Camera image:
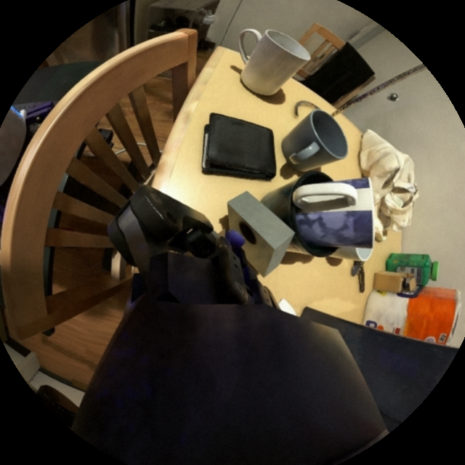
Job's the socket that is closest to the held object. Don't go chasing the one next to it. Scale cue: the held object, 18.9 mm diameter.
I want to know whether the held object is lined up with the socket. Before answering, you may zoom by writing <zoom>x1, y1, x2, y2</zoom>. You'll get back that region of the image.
<zoom>200, 180, 300, 280</zoom>
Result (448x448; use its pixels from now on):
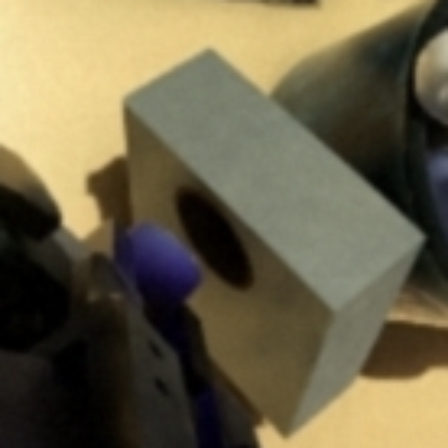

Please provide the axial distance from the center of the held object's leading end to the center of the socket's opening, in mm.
12.5 mm

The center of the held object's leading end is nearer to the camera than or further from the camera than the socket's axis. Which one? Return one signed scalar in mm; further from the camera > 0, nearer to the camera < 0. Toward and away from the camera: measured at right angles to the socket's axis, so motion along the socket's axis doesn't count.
-6.0

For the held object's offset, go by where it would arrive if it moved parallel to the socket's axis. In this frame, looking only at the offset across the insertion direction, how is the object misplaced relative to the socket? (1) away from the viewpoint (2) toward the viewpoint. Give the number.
2

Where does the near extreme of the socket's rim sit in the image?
[230, 227]

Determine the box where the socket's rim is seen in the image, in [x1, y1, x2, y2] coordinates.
[178, 192, 248, 284]

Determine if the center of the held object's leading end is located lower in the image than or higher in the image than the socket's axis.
higher

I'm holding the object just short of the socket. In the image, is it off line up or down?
up

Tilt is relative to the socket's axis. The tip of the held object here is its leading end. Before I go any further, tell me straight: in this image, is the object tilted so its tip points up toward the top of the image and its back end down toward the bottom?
Yes

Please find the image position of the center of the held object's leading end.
[168, 253]

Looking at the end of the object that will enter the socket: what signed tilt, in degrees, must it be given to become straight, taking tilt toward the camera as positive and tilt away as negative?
4°

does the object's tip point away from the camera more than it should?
yes

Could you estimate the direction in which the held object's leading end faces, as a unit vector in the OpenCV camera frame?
[0.65, -0.66, 0.38]

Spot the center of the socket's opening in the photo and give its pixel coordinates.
[212, 239]

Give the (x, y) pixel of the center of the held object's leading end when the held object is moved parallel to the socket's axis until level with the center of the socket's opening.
[213, 222]

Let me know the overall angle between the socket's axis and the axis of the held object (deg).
12°
